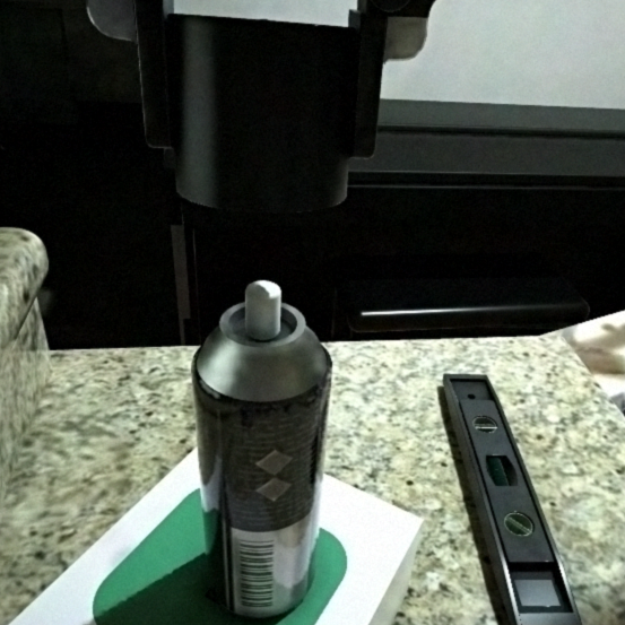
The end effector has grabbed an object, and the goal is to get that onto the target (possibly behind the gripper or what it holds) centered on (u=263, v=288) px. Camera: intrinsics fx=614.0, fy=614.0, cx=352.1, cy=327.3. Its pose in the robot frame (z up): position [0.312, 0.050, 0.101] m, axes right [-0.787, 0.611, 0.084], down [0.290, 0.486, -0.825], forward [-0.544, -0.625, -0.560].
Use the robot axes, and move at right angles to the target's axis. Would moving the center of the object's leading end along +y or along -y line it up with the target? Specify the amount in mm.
+y, 0.4 mm
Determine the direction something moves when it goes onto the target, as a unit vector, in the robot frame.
[0.00, 0.00, -1.00]
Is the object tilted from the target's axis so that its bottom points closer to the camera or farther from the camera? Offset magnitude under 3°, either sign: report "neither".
closer
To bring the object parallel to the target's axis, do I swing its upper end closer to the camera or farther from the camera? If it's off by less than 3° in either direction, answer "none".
closer
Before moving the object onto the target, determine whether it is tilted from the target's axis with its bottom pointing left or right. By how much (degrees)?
0°
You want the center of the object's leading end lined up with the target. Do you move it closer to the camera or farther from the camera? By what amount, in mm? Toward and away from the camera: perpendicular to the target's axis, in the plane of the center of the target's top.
closer, 0.4 mm
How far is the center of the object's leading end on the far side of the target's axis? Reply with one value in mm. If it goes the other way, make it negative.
0.4
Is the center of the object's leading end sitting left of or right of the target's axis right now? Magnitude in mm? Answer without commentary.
0.0 mm
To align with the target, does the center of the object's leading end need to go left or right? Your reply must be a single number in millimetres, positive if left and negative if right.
0.0
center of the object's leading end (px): (263, 190)
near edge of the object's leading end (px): (263, 213)
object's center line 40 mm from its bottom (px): (263, 47)
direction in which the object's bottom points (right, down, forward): [-0.07, 0.90, 0.43]
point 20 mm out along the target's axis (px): (263, 234)
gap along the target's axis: 34.5 mm
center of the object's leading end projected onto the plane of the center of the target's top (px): (263, 287)
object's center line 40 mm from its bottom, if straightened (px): (263, 50)
